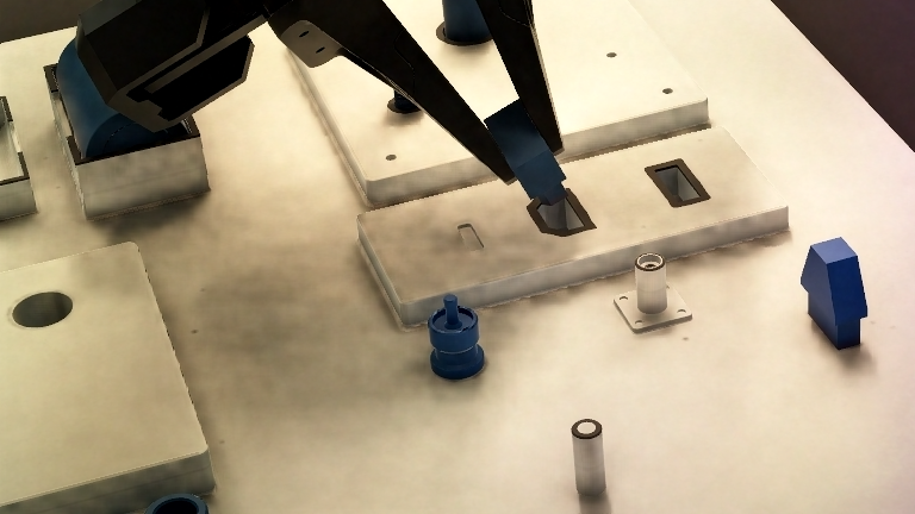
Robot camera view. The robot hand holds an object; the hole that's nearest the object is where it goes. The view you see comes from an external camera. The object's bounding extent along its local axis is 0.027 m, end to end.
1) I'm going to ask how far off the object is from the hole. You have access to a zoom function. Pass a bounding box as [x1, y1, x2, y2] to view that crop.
[430, 70, 650, 290]
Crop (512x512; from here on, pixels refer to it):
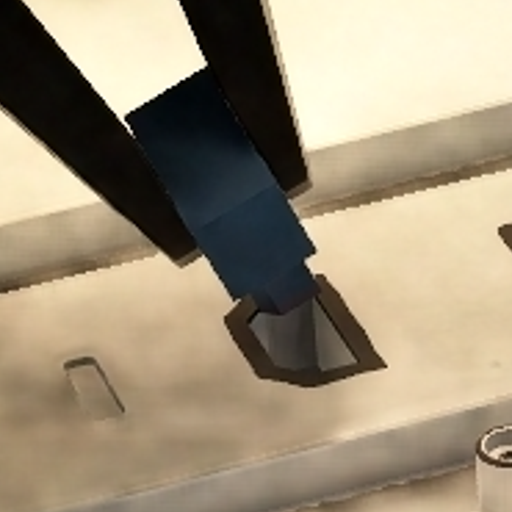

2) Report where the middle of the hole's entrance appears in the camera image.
[298, 333]

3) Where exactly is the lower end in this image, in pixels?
[268, 262]

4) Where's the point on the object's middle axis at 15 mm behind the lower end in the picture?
[230, 199]

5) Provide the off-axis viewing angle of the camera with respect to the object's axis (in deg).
37 degrees

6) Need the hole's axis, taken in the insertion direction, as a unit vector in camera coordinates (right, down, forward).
[0.09, 0.82, 0.56]

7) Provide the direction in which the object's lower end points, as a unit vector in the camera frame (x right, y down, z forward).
[0.34, 0.48, 0.81]

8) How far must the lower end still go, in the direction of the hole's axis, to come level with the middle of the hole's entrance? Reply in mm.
9.6 mm

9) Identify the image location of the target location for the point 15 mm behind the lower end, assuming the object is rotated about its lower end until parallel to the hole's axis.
[259, 159]

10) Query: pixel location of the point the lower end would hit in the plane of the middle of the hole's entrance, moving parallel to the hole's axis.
[273, 326]

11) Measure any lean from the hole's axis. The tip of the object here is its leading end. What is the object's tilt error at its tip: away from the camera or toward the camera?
The tip is off by 24° away from the camera.

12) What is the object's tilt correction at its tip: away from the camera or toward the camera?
The tip needs 24° toward the camera.

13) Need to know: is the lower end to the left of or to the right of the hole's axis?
Left

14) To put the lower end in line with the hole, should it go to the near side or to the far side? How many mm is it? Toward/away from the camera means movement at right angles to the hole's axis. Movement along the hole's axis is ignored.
Near side, 2.2 mm

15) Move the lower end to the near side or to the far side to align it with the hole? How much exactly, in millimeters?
Near side, 2.2 mm

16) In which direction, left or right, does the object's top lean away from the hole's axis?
Left

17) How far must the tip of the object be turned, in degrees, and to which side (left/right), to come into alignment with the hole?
16 degrees, left
